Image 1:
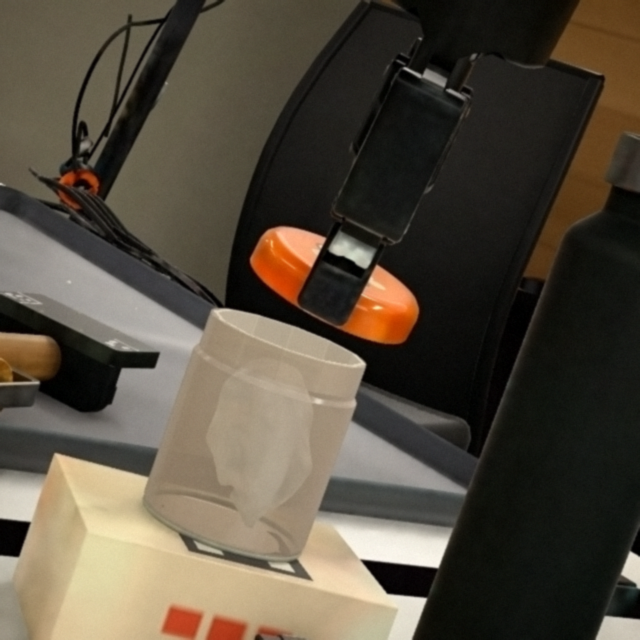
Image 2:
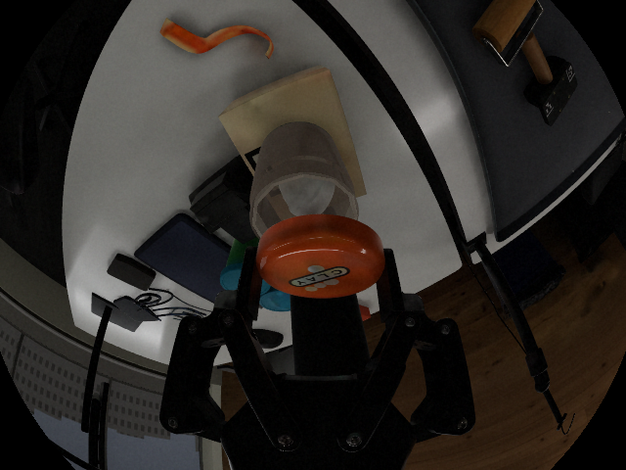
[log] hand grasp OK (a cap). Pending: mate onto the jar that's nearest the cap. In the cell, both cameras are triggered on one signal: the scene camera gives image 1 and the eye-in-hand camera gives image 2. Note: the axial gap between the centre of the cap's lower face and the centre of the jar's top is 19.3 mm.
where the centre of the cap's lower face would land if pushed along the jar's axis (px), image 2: (316, 231)
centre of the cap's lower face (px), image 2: (320, 254)
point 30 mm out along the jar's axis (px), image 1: (314, 268)
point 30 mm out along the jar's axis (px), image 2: (309, 259)
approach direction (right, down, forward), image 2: [-0.10, -0.71, 0.69]
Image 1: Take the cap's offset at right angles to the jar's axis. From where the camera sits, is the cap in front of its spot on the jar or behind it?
behind
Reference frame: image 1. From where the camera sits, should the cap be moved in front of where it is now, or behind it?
in front
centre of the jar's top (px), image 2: (305, 220)
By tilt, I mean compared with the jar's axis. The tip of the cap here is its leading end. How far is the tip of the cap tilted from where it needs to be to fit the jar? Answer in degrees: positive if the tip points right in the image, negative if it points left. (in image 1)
-8°
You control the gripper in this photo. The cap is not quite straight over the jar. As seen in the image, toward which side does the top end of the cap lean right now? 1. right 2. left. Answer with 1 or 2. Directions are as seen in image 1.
1
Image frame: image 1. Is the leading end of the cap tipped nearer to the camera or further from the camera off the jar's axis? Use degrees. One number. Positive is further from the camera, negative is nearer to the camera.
7
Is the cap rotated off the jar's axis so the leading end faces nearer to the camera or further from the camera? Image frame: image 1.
further
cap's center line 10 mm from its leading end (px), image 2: (320, 269)
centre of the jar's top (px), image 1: (289, 337)
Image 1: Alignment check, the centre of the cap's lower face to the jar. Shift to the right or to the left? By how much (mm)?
10 mm left
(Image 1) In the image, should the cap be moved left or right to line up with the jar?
Left
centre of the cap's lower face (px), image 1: (328, 298)
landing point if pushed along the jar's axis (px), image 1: (312, 342)
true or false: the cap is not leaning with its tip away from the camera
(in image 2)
true
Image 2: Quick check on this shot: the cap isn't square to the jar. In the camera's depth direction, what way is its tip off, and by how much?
Toward the camera, 8°
